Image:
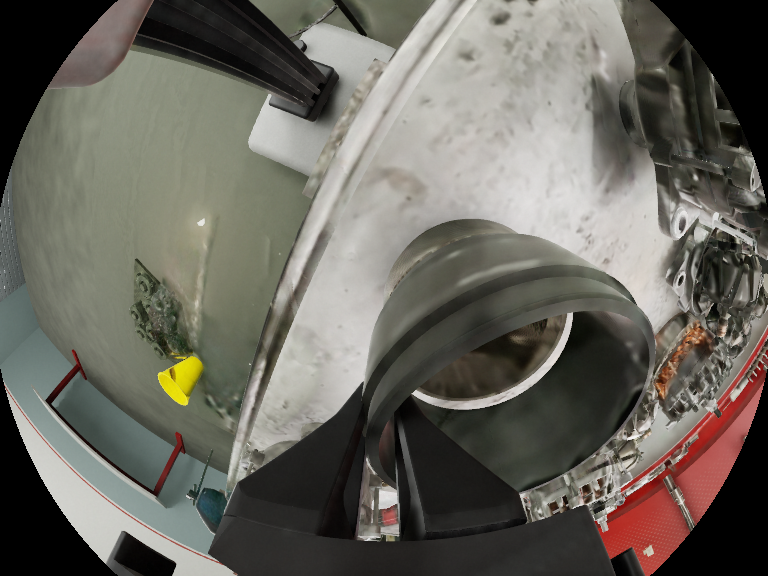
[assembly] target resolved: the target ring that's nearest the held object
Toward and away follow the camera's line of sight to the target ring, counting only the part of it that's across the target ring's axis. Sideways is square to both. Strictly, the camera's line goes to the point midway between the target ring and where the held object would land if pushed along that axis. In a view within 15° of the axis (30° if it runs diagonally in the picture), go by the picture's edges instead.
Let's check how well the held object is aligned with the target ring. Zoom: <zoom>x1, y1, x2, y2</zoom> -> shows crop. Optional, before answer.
<zoom>200, 116, 660, 576</zoom>
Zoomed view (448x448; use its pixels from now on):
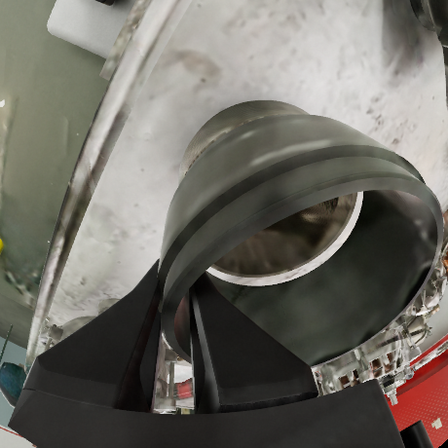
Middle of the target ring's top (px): [277, 218]
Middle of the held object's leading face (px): [279, 220]
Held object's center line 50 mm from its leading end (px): [310, 290]
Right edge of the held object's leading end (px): [368, 172]
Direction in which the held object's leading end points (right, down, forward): [0.04, -0.40, 0.91]
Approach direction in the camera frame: [0.03, -0.46, 0.89]
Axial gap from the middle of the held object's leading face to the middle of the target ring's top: 10.7 mm
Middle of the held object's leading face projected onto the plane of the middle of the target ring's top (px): [274, 208]
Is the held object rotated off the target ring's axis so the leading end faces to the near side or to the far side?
Far side
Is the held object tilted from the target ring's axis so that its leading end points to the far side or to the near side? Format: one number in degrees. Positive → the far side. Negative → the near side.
3.7
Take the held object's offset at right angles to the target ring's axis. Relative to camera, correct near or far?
Far
